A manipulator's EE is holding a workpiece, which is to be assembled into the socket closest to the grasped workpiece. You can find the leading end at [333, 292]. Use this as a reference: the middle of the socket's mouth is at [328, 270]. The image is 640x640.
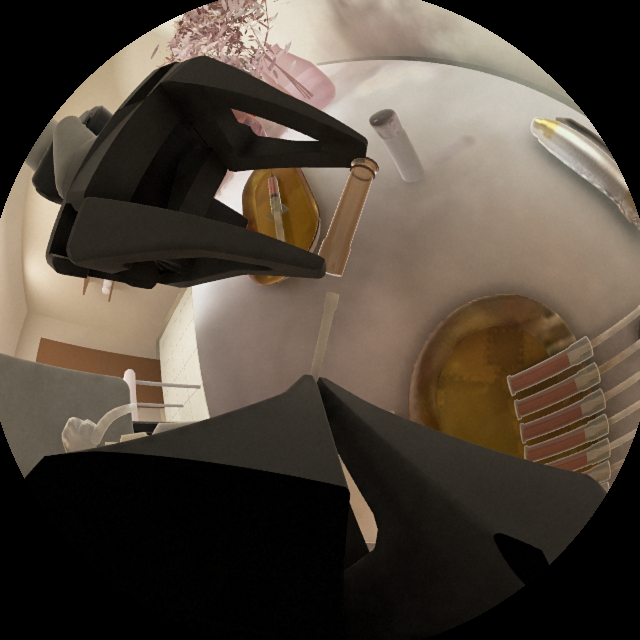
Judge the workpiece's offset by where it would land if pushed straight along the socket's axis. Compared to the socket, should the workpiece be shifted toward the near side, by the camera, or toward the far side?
Toward the near side, 3 mm.

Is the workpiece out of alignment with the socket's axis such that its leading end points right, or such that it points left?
Left

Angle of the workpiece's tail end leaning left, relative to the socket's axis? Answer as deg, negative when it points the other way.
-4

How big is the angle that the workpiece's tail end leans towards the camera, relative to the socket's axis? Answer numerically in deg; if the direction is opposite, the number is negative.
-5

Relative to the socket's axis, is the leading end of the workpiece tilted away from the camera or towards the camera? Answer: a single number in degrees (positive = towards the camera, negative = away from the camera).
+5
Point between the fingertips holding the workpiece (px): [311, 391]
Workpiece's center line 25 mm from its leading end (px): [316, 366]
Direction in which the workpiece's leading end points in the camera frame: [0.21, -0.97, -0.13]
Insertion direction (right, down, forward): [0.29, -0.96, -0.05]
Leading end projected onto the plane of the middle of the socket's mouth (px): [338, 275]
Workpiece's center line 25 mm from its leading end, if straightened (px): [311, 366]
